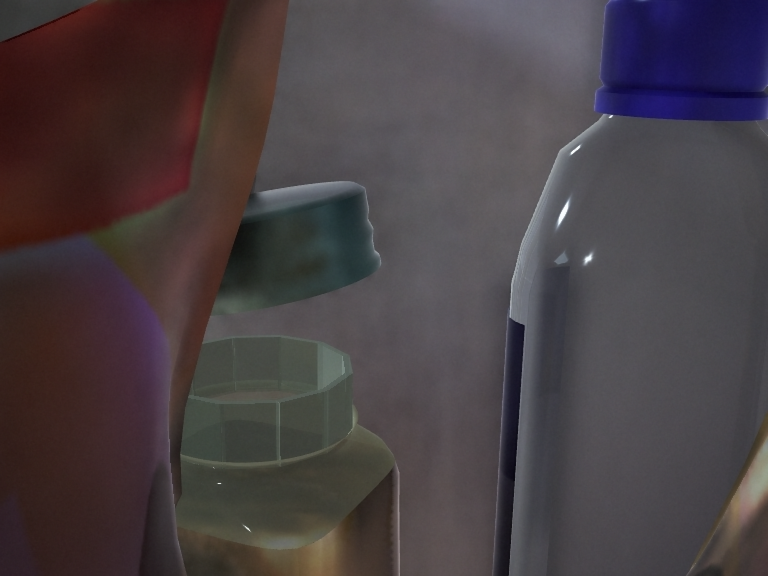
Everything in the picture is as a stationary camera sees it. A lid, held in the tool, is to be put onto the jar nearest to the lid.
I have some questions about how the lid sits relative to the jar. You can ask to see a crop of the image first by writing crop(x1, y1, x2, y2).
crop(60, 100, 430, 470)
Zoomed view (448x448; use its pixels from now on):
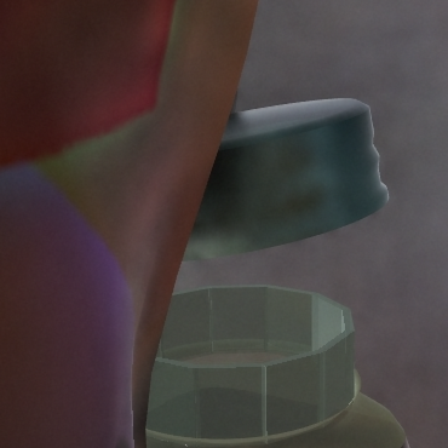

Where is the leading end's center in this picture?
(253, 222)

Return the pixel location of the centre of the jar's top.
(234, 321)

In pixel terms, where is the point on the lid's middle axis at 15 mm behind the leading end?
(234, 132)

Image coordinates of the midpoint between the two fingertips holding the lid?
(198, 157)

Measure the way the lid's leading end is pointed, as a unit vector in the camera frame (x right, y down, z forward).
[0.17, 0.96, 0.22]

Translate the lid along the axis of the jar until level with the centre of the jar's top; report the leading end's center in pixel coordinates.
(255, 309)

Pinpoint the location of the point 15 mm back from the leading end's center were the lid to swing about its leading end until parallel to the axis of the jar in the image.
(251, 131)

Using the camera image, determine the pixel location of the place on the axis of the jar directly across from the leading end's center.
(232, 232)

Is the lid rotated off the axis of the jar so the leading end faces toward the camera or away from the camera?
Toward

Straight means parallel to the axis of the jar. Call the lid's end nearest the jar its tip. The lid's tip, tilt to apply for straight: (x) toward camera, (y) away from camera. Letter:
y

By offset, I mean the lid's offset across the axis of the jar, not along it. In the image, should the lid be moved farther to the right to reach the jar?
No

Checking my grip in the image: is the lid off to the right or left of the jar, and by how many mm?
Right, 3.4 mm

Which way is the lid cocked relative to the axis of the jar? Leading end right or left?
Right

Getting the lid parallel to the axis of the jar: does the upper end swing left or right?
Right

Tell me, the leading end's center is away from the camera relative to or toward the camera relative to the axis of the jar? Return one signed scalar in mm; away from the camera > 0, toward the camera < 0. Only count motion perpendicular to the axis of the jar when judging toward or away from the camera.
5.8

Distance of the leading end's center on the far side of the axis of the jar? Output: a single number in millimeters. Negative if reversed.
5.8
